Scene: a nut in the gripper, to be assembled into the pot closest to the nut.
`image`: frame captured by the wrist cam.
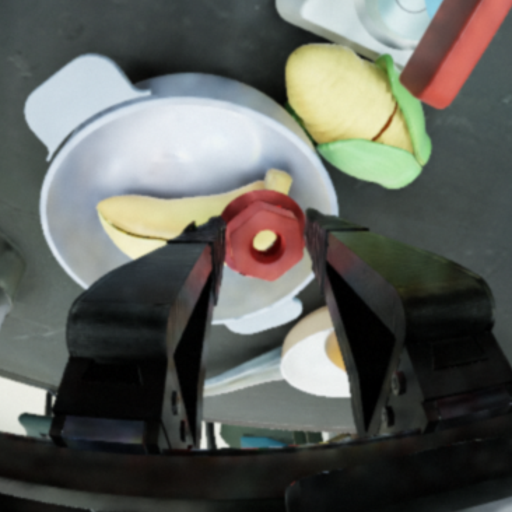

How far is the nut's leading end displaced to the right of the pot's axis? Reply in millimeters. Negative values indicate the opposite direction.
27.8
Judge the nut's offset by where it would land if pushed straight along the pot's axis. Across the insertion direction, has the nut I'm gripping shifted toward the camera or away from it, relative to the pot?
It has shifted toward the camera.
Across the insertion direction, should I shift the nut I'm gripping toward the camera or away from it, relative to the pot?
I should shift it away from the camera.
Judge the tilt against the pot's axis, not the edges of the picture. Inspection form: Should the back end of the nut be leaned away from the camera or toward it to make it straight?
The back end should be leaned 23° away from the camera.
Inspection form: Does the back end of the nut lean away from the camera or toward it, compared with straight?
The back end leans 23° toward the camera.
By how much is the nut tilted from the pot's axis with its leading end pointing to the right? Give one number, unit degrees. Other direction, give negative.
-4
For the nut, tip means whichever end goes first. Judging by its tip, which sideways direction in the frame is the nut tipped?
Left
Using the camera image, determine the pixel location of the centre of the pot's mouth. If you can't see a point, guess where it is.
[187, 237]
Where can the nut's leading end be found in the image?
[261, 233]
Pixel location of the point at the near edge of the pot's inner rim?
[177, 104]
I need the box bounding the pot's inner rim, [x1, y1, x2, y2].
[47, 105, 331, 321]
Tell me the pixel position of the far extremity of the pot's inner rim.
[197, 321]
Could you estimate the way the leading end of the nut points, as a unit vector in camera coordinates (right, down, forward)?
[-0.17, -0.24, 0.96]
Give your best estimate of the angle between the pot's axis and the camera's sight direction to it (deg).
44°
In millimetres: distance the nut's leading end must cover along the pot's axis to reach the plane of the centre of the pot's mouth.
6.7 mm
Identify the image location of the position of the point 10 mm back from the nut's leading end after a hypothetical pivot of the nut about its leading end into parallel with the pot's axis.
[263, 253]
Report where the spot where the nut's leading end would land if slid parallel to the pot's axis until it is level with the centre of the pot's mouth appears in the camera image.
[259, 221]
